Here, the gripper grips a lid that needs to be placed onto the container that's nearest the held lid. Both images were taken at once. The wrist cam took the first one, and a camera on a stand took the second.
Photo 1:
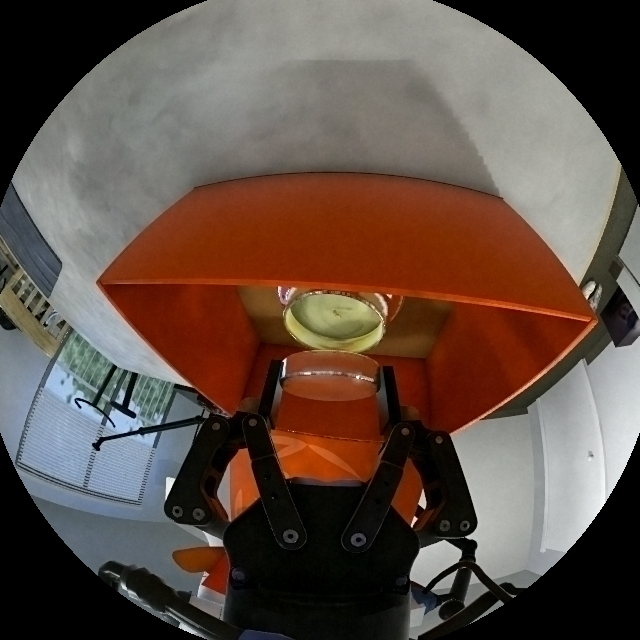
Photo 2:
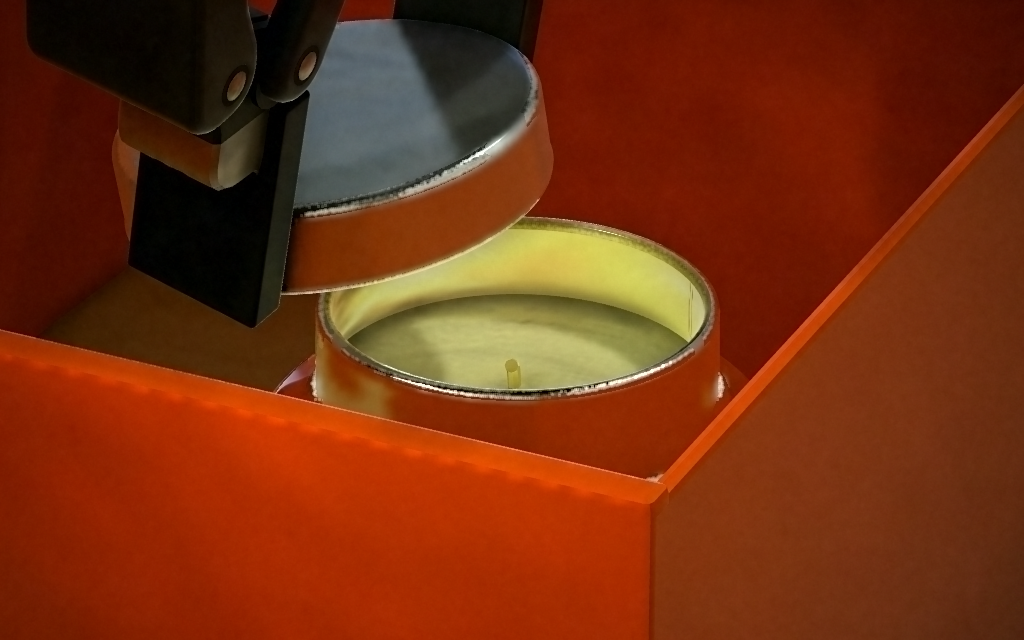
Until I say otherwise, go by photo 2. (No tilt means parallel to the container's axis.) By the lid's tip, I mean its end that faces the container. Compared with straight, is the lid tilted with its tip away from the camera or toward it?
It's tilted with its tip away from the camera.

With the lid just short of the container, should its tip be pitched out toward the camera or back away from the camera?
Out toward the camera

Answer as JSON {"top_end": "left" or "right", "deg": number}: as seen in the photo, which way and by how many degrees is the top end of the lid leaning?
{"top_end": "left", "deg": 8}

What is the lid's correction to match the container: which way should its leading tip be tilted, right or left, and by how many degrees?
Left, 8 degrees

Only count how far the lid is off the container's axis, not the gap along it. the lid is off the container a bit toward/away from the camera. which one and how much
away, 14.4 mm

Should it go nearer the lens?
Yes

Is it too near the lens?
No

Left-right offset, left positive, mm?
25.9 mm
